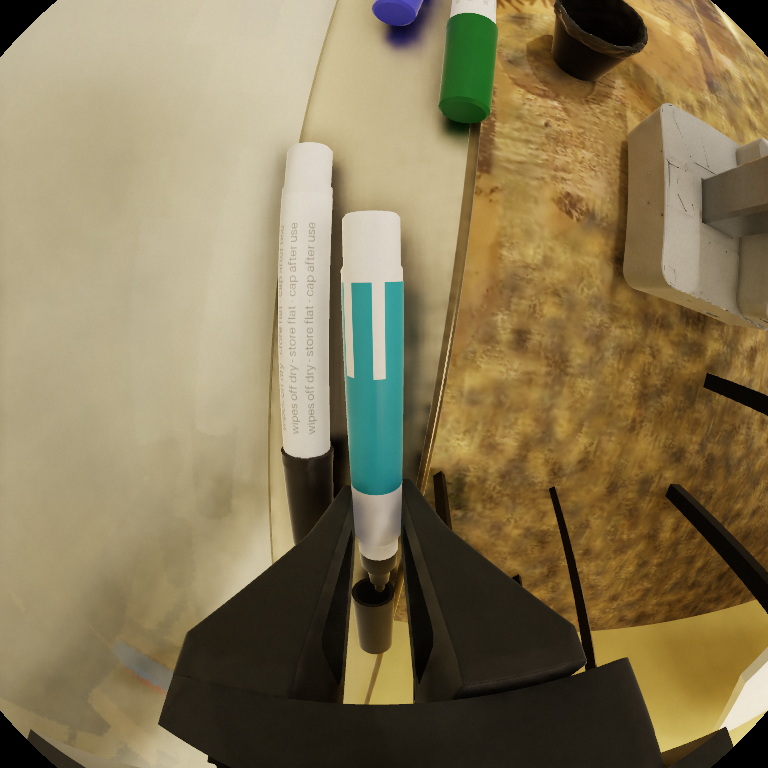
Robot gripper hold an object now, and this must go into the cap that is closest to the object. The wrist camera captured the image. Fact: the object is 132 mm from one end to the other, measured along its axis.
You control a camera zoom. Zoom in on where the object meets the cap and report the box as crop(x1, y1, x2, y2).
crop(330, 530, 430, 630)
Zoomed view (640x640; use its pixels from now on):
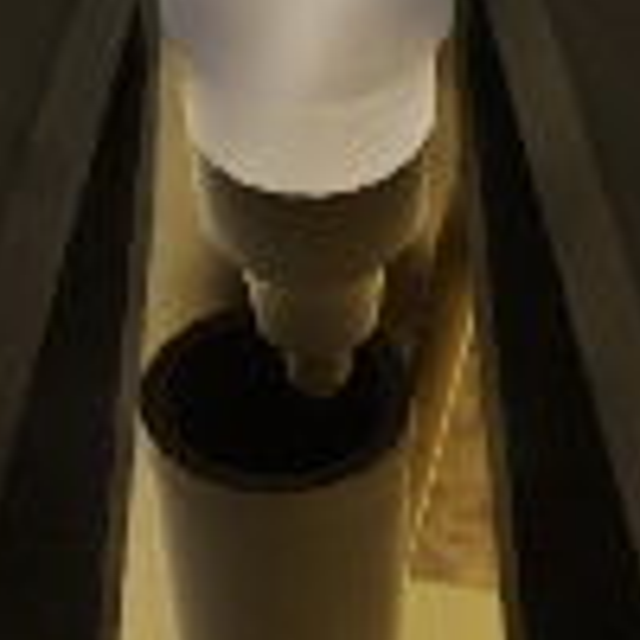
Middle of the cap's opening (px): (275, 394)
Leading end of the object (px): (319, 388)
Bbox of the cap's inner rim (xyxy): [165, 319, 387, 474]
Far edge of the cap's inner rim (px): (274, 318)
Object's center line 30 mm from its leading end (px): (308, 68)
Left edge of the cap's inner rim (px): (163, 396)
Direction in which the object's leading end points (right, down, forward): [0.01, 0.94, 0.33]
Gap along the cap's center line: 3 mm
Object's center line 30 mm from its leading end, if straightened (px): (309, 32)
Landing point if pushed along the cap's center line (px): (319, 416)
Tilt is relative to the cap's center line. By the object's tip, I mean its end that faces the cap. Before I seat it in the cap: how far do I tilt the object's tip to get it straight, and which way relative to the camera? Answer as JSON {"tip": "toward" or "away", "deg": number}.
{"tip": "toward", "deg": 6}
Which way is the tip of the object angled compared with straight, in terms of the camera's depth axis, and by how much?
Away from the camera, 6°
